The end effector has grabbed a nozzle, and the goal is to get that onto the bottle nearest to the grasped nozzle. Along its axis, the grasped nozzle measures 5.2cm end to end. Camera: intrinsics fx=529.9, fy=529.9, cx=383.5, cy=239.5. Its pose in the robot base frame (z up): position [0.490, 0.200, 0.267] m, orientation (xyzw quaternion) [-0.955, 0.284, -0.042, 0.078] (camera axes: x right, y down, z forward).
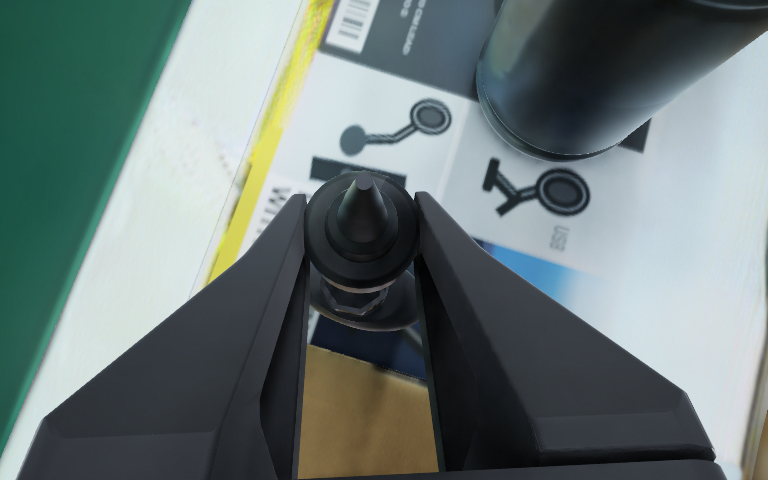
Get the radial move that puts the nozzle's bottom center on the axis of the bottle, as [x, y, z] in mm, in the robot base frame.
[-5.4, -4.3, 0.0]
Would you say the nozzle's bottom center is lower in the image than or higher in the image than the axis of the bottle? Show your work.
Bottom at (361, 239), bottle at (354, 278)
Gap along the axis ≈ 30.2 mm
Pushed straight on, it lands at (362, 257)
Its miss has a component of 21.8 px toward the top of the picture
Scale that way ≈ 3.34 px/mm
Offset = 21.8 / 3.34 = 6.5 mm
So: Higher
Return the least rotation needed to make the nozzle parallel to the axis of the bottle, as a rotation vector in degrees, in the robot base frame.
[-1, 0, 0]
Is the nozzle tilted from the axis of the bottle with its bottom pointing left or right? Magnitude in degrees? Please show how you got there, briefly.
Bottom at (361, 239)
50 mm back along its center line: (363, 185)
If it were straight, that would be at (359, 181)
The difference has a component of 4.0 px right
At about 6.68 px/mm, that's 4.0 / 6.68 = 0.6 mm
Its tail end leans asin(0.6 / 50) = 1° that way, so its bottom points left
So: 1° left
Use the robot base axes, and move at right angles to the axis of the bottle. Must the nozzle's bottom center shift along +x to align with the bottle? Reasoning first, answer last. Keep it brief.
Move right ≈ -2.2 mm, along [0.84, -0.55, 0.00]
Move toward the bottom of the picture ≈ 6.5 mm, along [-0.55, -0.84, 0.00]
x: -2.2 × 0.84 + 6.5 × -0.55 = -5.4 mm
So: No
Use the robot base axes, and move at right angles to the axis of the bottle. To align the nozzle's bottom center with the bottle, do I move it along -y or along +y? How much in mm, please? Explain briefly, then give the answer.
Move right ≈ -2.2 mm, along [0.84, -0.55, 0.00]
Move toward the bottom of the picture ≈ 6.5 mm, along [-0.55, -0.84, 0.00]
y: -2.2 × -0.55 + 6.5 × -0.84 = -4.2 mm
So: 4.2 mm -y
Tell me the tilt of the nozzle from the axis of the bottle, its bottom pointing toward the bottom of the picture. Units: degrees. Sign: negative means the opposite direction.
-1
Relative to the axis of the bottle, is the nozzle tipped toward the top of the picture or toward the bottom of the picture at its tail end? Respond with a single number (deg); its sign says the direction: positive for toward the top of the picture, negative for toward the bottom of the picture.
-1
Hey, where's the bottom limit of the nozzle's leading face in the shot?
(361, 293)
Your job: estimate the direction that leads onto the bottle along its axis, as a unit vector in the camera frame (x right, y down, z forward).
[-0.04, 0.17, 0.98]
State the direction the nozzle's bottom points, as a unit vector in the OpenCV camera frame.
[-0.05, 0.16, 0.99]
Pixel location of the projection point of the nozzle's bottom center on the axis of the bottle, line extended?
(352, 266)
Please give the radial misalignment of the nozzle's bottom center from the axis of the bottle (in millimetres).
6.9
